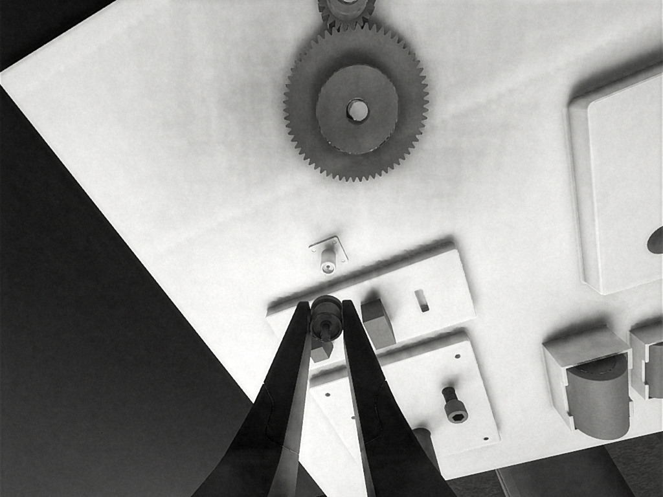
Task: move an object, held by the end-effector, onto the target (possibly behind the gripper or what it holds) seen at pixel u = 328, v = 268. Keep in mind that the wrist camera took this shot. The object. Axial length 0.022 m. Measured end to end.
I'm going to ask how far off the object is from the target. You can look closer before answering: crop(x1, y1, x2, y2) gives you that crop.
crop(280, 240, 440, 400)
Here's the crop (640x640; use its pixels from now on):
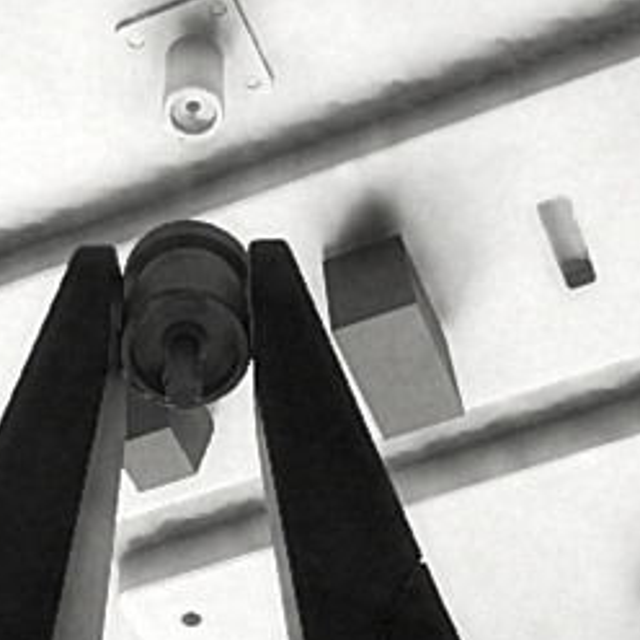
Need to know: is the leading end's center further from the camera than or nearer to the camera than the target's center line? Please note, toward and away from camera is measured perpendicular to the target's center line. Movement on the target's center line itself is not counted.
Further
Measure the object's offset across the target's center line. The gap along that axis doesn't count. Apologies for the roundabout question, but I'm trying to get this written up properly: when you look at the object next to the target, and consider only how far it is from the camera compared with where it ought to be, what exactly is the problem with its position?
It's too far from the camera
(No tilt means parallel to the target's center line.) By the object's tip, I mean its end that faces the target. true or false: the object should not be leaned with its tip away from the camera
true
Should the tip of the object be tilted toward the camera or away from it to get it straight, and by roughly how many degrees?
Toward the camera, 9°
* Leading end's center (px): (189, 278)
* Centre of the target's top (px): (193, 114)
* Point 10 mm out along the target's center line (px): (191, 155)
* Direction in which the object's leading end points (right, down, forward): [0.02, -0.29, 0.96]
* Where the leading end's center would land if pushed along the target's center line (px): (193, 141)
